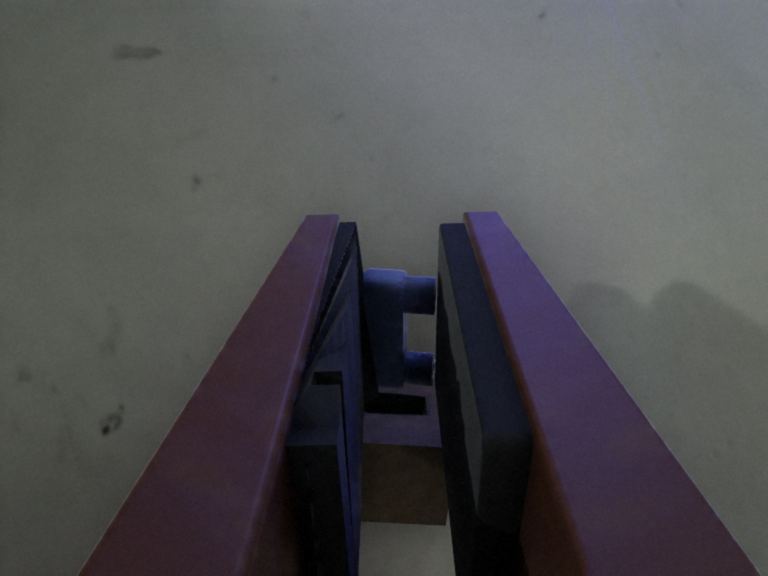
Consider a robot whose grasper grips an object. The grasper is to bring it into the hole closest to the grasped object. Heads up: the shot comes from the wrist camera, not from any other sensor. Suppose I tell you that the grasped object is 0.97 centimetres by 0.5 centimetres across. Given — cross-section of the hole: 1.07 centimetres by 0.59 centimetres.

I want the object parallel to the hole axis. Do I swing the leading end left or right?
Left
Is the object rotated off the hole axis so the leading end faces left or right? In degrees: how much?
Right, 5.5 degrees
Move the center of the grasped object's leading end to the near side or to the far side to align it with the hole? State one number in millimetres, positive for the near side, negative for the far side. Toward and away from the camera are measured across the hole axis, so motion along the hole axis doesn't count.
-7.6
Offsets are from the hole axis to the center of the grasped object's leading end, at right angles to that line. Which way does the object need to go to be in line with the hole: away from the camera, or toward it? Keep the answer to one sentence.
It needs to go away from the camera.
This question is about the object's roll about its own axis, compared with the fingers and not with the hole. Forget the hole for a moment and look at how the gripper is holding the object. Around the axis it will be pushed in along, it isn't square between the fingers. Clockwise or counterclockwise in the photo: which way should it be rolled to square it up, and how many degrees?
counterclockwise, 8.3 degrees
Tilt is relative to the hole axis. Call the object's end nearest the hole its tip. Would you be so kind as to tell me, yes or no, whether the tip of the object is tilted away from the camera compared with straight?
Yes
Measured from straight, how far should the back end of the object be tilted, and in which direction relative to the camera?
11.8°, away from the camera
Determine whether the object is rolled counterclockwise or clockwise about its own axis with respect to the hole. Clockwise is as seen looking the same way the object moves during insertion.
Clockwise
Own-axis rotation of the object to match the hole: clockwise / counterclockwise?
Counterclockwise
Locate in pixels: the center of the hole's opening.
(394, 403)
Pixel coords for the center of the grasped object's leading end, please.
(399, 381)
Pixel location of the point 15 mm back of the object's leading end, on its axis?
(397, 297)
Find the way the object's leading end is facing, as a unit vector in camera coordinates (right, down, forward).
[0.03, 0.84, 0.54]
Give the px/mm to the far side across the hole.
3.5
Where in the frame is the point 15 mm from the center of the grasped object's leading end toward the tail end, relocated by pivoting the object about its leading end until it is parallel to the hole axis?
(409, 287)
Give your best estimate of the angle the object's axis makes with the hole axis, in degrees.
13.0 degrees
